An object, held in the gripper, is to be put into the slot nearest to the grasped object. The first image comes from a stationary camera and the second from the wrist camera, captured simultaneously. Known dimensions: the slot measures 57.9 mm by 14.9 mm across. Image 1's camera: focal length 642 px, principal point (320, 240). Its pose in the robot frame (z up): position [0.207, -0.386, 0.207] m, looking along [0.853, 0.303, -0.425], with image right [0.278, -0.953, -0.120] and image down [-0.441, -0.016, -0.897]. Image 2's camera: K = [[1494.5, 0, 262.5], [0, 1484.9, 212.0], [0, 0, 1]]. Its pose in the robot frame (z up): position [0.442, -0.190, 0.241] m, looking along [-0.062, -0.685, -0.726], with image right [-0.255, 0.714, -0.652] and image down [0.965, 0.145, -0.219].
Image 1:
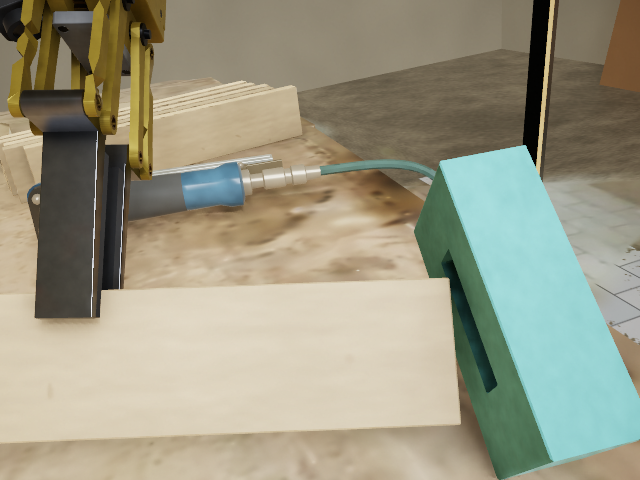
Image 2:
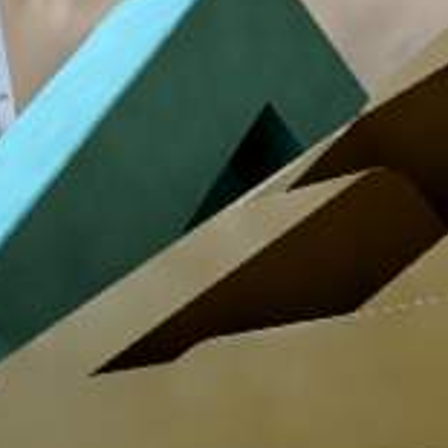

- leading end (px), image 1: (451, 350)
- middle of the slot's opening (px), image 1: (467, 319)
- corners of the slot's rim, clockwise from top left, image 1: (448, 248), (497, 385), (487, 394), (441, 262)
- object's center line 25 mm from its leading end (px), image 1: (389, 352)
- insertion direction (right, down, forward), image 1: [0.97, -0.19, 0.14]
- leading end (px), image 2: (310, 197)
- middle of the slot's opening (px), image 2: (236, 222)
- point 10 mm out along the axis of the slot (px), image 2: (281, 202)
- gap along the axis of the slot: 8.7 mm
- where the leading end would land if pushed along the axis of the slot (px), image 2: (272, 213)
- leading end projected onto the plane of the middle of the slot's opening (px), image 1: (472, 345)
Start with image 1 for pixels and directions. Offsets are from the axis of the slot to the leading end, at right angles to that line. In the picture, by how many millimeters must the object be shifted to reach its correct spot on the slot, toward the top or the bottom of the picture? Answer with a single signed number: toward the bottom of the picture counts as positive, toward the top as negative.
-10.3 mm
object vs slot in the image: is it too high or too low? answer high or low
low
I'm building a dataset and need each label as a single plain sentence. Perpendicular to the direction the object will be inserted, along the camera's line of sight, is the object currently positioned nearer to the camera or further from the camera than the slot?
It is positioned further from the camera.
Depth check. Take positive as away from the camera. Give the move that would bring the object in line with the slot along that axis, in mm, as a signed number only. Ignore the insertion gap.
-2.8
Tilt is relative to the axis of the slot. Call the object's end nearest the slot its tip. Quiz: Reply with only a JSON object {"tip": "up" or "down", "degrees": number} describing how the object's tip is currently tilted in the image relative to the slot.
{"tip": "down", "degrees": 10}
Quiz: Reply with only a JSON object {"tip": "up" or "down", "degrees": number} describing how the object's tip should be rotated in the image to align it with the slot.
{"tip": "up", "degrees": 10}
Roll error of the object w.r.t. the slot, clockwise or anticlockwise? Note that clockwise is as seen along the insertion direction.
clockwise
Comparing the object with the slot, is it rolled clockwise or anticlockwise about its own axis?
clockwise
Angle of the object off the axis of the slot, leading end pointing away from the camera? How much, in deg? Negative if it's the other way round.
-5
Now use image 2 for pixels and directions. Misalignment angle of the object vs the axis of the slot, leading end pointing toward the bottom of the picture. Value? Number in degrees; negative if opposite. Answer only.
-6
